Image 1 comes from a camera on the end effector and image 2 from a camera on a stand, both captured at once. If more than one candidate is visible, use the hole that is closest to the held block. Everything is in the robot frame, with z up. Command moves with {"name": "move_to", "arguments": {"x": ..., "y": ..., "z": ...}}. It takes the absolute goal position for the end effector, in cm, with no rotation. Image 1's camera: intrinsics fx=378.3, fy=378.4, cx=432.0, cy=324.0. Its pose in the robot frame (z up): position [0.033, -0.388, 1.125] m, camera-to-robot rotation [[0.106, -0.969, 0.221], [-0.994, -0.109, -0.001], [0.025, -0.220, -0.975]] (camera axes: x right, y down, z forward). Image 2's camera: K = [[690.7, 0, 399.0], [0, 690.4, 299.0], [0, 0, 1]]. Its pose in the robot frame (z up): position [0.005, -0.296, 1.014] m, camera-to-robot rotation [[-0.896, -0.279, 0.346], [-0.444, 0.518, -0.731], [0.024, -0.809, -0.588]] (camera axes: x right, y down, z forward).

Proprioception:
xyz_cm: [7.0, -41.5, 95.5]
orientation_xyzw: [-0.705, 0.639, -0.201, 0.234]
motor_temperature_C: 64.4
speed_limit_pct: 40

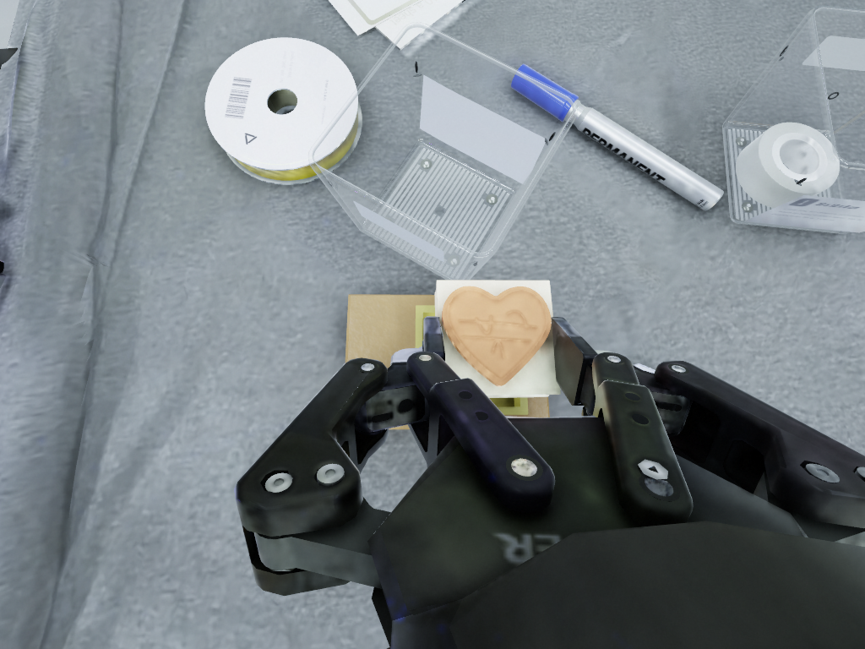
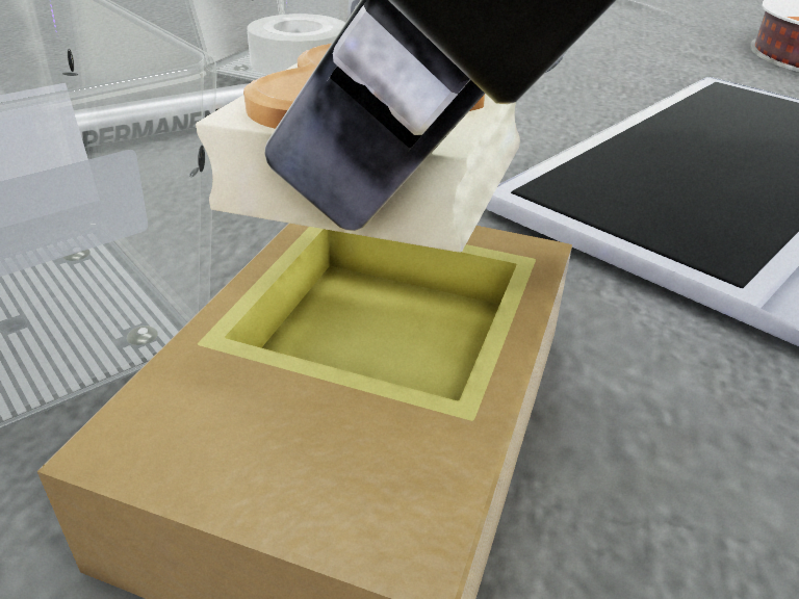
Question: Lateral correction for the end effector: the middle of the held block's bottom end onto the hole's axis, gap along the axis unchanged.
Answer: {"name": "move_to", "arguments": {"x": 6.6, "y": -41.0, "z": 95.5}}
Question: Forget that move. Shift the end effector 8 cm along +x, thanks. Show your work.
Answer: Now at [7.0, -41.5, 95.5]
Move by [8.0, 0.0, 0.0]
x: 7.0 + 8.0 = 15.0
y: -41.5 + 0.0 = -41.5
z: 95.5 + 0.0 = 95.5
Answer: {"name": "move_to", "arguments": {"x": 15.0, "y": -41.5, "z": 95.5}}
